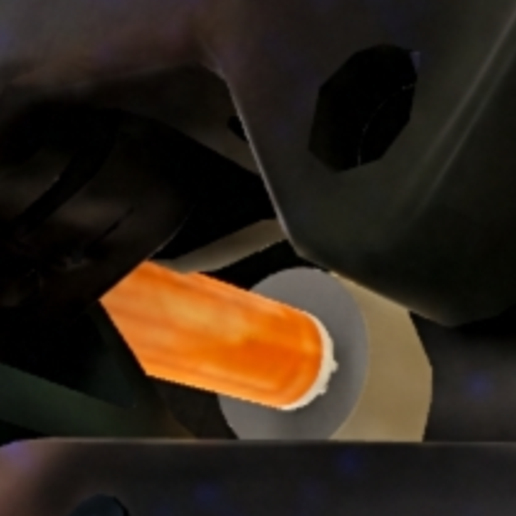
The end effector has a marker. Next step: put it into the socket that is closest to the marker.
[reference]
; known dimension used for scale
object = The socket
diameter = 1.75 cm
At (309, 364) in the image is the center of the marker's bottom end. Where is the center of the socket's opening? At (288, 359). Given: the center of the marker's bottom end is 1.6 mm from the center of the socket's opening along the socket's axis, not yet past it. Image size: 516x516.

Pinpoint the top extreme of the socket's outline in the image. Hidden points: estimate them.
(303, 309)

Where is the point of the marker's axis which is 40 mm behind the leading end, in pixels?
(148, 315)

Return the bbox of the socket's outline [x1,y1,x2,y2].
[247, 308, 331, 412]

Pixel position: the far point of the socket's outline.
(250, 347)

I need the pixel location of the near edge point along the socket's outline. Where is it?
(329, 372)

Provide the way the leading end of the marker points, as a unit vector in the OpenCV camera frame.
[0.58, 0.37, 0.73]

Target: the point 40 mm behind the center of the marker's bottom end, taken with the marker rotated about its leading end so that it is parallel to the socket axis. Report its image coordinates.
(155, 316)

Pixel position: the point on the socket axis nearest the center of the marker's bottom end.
(283, 357)

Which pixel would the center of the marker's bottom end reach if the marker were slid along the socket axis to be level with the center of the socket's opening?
(314, 366)

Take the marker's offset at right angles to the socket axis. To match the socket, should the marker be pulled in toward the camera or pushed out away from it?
Pushed out

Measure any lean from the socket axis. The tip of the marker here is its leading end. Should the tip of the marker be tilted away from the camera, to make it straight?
Yes

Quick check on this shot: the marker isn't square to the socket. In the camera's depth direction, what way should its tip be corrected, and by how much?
Away from the camera, 2°
